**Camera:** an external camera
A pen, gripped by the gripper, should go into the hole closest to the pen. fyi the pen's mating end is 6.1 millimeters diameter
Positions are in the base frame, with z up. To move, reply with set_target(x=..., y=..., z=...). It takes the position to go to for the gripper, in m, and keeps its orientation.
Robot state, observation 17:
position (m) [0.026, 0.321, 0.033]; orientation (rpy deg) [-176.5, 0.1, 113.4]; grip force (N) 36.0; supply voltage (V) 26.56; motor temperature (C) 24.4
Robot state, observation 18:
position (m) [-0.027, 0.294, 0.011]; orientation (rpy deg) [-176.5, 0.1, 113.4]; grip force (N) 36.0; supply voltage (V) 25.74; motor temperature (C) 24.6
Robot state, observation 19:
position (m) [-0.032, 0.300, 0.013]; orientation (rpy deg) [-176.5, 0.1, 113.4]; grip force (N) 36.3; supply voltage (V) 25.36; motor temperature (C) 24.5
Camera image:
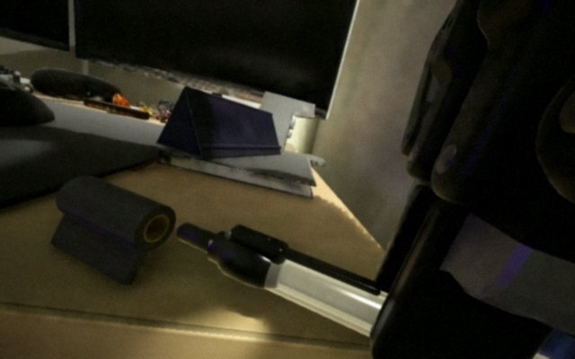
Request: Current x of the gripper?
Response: -0.032
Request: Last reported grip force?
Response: 36.3 N
